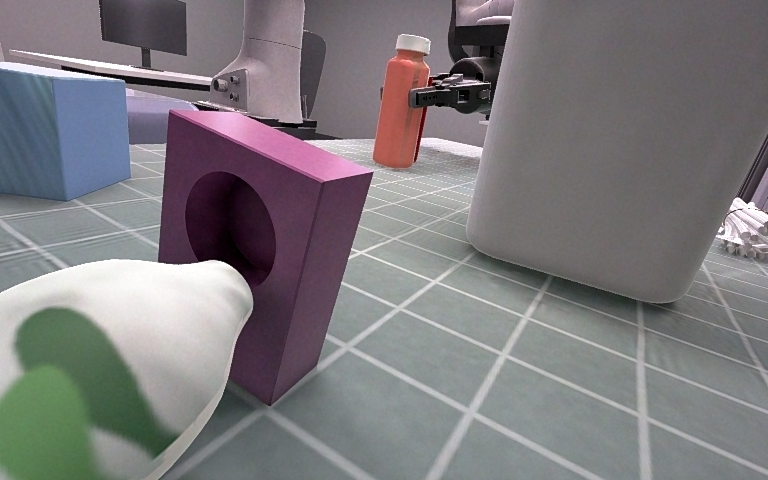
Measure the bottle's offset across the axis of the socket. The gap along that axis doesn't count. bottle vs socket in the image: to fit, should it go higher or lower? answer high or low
high
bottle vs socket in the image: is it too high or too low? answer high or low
low
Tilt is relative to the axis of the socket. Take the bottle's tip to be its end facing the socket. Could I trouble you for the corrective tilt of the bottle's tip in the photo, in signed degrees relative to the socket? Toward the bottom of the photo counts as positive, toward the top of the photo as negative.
+8.2°
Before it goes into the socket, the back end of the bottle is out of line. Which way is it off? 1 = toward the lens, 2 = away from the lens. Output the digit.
1
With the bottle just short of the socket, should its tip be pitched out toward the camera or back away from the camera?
Out toward the camera
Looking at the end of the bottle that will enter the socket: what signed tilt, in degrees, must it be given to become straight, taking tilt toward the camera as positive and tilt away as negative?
3.0°
